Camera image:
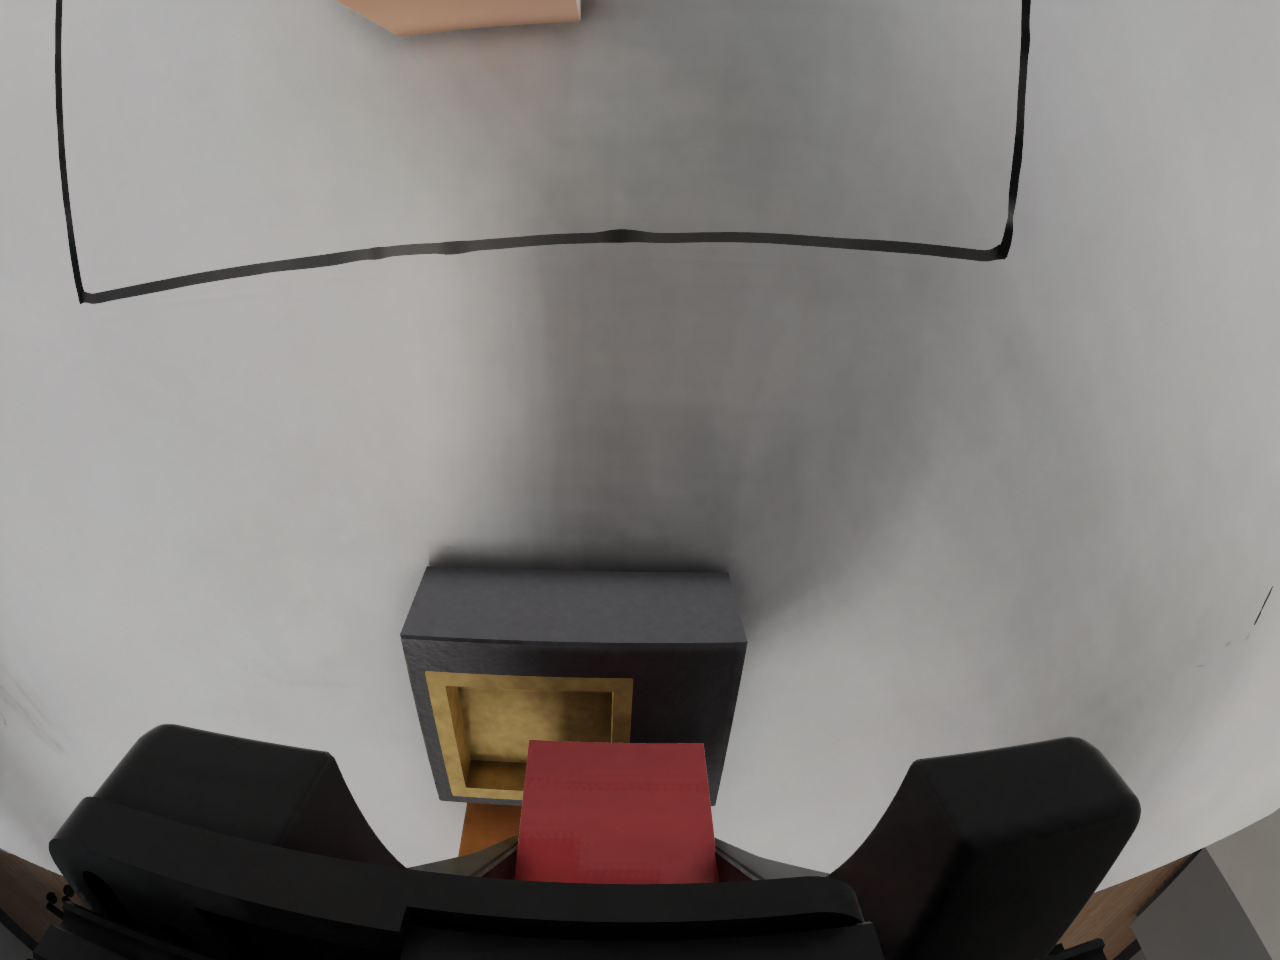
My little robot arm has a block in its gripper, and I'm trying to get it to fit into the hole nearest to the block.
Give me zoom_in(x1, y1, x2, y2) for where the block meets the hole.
zoom_in(330, 430, 860, 960)
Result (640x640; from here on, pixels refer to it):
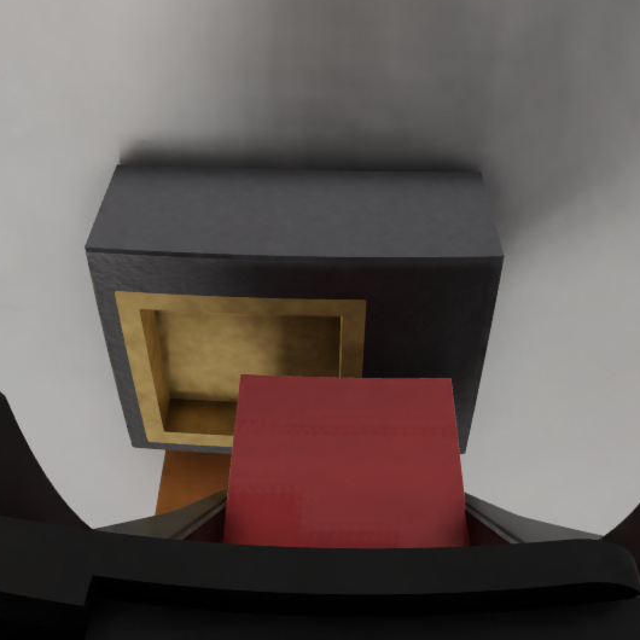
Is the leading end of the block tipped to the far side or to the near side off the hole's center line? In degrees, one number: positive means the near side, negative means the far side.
4
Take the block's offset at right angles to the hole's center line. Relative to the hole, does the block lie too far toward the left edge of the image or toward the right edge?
It lies too far toward the right edge.
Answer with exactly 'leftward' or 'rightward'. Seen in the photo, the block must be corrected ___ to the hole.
leftward
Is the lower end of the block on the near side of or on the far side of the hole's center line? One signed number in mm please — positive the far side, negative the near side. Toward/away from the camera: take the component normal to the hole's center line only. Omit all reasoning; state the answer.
-1.9
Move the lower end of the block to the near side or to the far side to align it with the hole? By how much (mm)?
far side, 1.9 mm
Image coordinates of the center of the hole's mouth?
(245, 380)
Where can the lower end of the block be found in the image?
(343, 433)
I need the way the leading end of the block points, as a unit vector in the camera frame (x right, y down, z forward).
[-0.03, -0.50, 0.86]
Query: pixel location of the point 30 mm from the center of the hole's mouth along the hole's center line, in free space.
(234, 492)
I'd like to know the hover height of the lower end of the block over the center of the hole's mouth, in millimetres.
15.2 mm
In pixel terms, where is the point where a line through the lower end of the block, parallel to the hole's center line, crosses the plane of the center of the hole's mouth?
(342, 379)
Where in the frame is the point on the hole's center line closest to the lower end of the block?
(240, 434)
